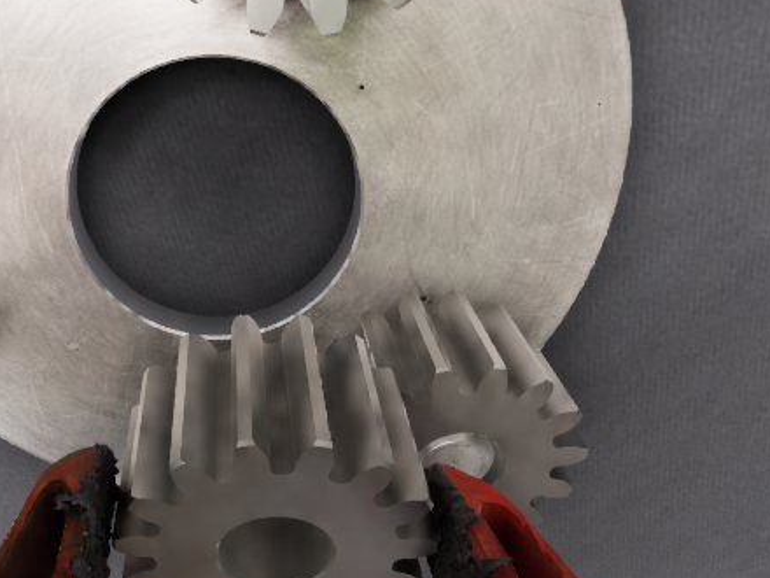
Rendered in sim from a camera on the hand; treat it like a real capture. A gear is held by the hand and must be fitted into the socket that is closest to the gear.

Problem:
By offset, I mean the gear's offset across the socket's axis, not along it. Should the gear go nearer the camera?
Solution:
Yes
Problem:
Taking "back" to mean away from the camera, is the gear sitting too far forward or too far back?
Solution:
too far back
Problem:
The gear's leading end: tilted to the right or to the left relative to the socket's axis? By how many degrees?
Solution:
1° left
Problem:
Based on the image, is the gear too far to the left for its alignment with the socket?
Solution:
No
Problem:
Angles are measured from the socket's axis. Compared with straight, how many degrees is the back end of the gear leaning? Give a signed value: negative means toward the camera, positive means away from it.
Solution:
+5°
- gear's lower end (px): [266, 421]
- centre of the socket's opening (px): [214, 212]
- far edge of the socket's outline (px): [218, 337]
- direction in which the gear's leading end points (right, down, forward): [0.01, -0.61, 0.79]
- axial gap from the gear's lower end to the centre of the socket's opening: 27.5 mm
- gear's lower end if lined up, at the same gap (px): [209, 287]
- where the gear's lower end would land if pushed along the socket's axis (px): [260, 331]
